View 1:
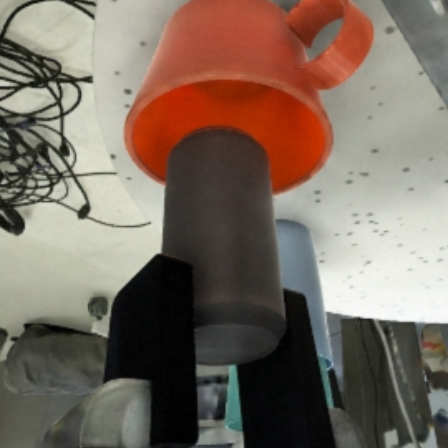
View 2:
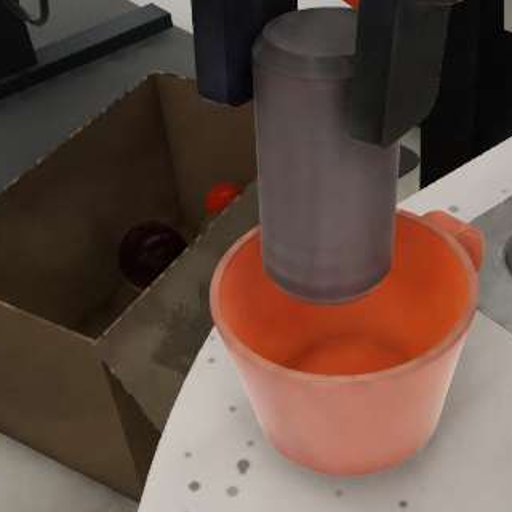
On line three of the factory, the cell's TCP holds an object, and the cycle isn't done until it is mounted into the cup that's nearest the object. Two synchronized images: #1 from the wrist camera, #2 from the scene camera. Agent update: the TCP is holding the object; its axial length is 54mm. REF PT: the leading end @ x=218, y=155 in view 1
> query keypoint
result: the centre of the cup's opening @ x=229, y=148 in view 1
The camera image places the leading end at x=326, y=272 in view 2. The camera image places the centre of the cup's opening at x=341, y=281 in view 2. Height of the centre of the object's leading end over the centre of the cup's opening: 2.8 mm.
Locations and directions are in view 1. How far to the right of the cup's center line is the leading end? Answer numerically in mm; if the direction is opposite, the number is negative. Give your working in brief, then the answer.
Leading end at x=218, y=155, cup at x=229, y=148
Gap along the axis ≈ 2.8 mm
Pushed straight in, it lands at x=218, y=147
Its miss has a component of 11.0 px left
Scale that way ≈ 3.58 px/mm
Offset = 11.0 / 3.58 = 3.1 mm
=> -3.1
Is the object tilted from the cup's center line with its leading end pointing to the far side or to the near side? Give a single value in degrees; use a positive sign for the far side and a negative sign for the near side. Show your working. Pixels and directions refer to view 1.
If it were straight, the object would be seen about 54° from end-on
It's seen about 49° from end-on
Its tail end leans 54 - 49 = 5° to the near side, so its leading end points to the far side
=> 5
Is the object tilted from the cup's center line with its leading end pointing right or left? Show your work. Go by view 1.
Leading end at x=218, y=155
50 mm back along its center line: x=222, y=329
If it were straight, that would be at x=209, y=336
The difference has a component of 12.6 px right
At about 4.57 px/mm, that's 12.6 / 4.57 = 2.8 mm
Its tail end leans asin(2.8 / 50) = 3° that way, so its leading end points left
=> left
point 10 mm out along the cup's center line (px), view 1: x=228, y=177
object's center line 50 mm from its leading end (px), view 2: x=328, y=50
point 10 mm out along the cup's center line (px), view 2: x=339, y=246
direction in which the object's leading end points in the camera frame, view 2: [0.04, 0.79, 0.62]
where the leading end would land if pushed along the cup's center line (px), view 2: x=327, y=281
